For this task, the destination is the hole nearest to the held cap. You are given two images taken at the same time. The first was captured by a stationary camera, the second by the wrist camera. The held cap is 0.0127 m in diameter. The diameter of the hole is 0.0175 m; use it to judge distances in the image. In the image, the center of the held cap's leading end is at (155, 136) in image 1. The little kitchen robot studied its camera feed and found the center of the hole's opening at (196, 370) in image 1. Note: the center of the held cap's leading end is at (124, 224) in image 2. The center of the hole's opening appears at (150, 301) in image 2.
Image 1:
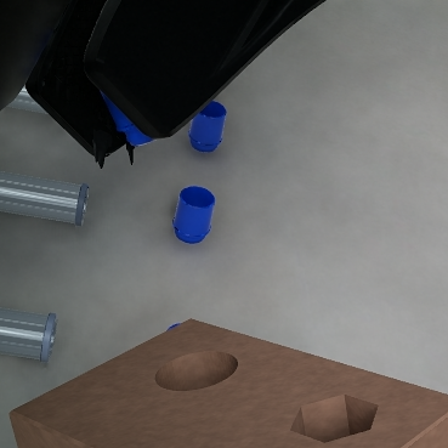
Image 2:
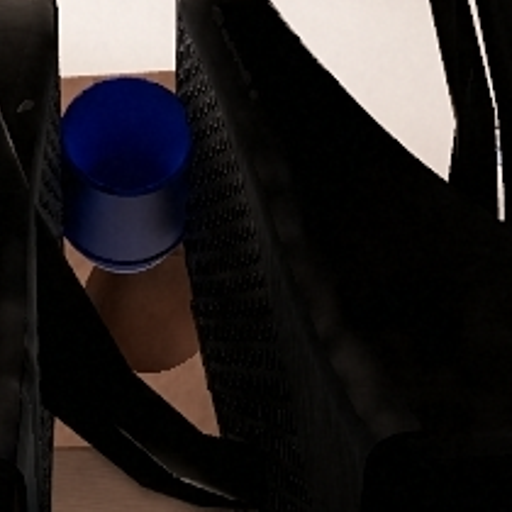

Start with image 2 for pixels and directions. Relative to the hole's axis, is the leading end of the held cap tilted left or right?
Left
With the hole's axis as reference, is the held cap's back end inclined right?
Yes
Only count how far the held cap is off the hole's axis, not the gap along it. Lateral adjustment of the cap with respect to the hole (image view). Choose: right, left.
Left
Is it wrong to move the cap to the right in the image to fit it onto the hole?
Yes
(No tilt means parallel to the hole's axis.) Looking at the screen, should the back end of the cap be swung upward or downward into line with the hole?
downward
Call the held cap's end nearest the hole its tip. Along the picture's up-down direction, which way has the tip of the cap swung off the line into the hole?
Downward
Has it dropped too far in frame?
Yes
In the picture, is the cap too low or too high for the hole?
It's too low in the picture.
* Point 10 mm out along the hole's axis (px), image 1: (188, 327)
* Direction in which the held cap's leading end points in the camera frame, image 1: [0.38, 0.87, 0.32]
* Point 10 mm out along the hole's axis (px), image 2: (135, 279)
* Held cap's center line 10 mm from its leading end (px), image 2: (126, 170)
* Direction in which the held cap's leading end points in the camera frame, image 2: [-0.01, 0.63, 0.78]
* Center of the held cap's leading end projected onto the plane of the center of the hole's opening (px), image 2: (200, 346)
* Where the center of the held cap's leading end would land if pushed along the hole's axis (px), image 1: (197, 352)
